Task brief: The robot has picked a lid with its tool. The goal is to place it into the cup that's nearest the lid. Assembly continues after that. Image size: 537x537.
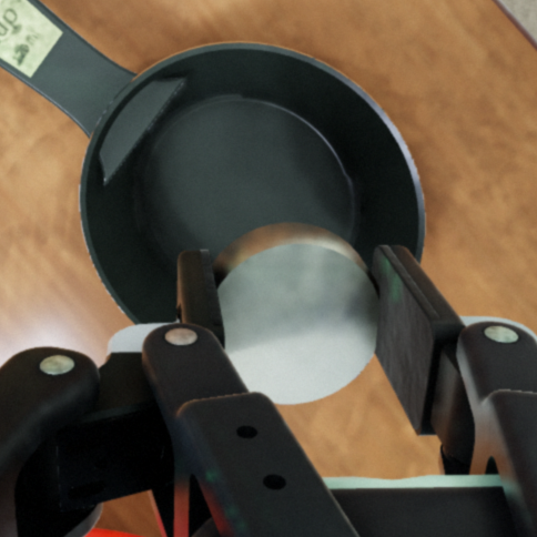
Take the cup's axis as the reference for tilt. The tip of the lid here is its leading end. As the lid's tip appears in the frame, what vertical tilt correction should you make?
Tip tilted down

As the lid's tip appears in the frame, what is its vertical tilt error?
Tip tilted up

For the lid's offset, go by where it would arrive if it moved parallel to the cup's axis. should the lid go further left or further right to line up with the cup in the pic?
further left

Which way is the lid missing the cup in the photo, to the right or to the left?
It's missing it to the right.

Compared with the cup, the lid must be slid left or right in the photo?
Left

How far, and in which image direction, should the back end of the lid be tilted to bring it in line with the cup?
4.6° to the left

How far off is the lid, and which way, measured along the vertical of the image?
16.6 mm toward the bottom

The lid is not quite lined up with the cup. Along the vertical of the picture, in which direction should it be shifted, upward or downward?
Upward
